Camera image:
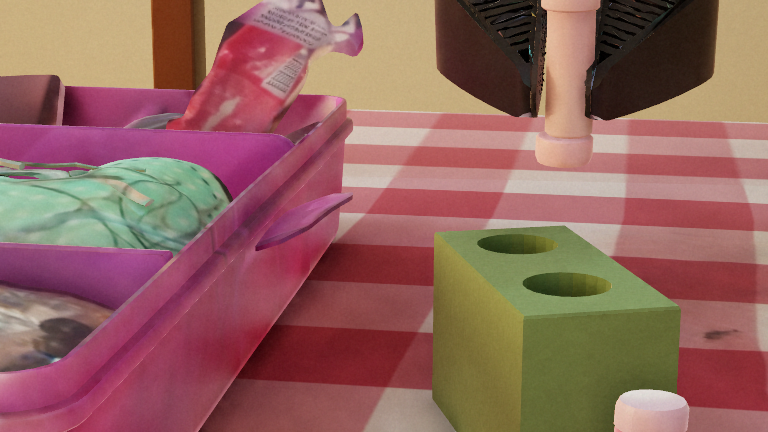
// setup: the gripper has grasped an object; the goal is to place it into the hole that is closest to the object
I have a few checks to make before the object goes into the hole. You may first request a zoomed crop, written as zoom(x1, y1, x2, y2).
zoom(358, 0, 768, 410)
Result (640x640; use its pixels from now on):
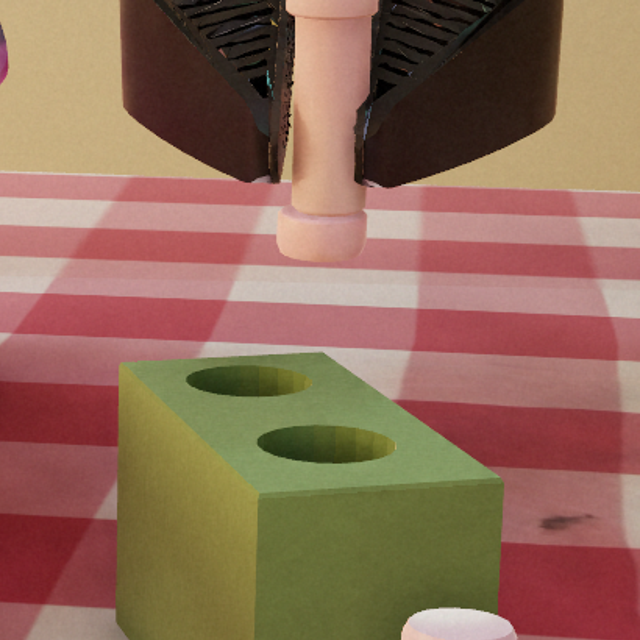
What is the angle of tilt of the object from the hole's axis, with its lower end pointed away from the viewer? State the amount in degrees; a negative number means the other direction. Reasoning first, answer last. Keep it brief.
Lower end at (320, 251)
30 mm back along its center line: (328, 40)
If it were straight, that would be at (327, 38)
The difference has a component of 1.4 px toward the viewer
At about 0.8 px/mm, that's 1.4 / 0.8 = 1.7 mm
Its rear end leans asin(1.7 / 30) = 3° that way, so its lower end points away from the viewer
Answer: +3
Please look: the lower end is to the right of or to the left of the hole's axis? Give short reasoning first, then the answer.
Lower end at (320, 251), hole at (248, 380)
Gap along the axis ≈ 19.0 mm
Pushed straight in, it lands at (316, 381)
Its miss has a component of 67.6 px to the right
Scale that way ≈ 7.01 px/mm
Offset = 67.6 / 7.01 = 9.6 mm
Answer: right
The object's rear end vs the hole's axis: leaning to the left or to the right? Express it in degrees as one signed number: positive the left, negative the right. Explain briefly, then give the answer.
Lower end at (320, 251)
30 mm back along its center line: (328, 40)
If it were straight, that would be at (327, 38)
The difference has a component of 0.6 px to the right
At about 7.3 px/mm, that's 0.6 / 7.3 = 0.1 mm
Its rear end leans asin(0.1 / 30) = 0° that way
Answer: 0
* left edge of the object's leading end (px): (275, 250)
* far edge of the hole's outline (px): (250, 365)
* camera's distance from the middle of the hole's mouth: 33.7 cm
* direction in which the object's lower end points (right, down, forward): [0.00, 0.96, 0.29]
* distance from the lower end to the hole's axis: 9.6 mm
